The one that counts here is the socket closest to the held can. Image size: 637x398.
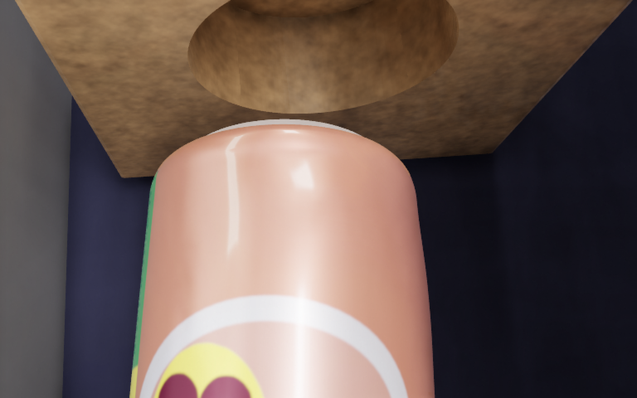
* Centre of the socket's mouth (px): (324, 55)
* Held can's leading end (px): (286, 168)
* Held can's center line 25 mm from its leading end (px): (285, 261)
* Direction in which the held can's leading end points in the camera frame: [-0.01, -0.92, 0.39]

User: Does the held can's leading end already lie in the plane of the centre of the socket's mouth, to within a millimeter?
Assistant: No
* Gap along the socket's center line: 27.8 mm
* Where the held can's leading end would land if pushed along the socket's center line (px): (276, 71)

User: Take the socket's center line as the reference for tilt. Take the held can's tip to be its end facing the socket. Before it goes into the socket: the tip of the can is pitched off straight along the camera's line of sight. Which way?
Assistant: Away from the lens

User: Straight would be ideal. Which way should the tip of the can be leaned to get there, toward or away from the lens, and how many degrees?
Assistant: Toward the lens, 6°

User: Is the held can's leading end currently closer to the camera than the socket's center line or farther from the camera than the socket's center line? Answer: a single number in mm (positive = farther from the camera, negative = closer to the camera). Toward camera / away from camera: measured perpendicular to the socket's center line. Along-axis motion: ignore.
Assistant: 6.1

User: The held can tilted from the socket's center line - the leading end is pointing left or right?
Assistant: Right

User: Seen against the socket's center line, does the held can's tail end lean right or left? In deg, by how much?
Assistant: 5 deg left
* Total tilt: 8 deg
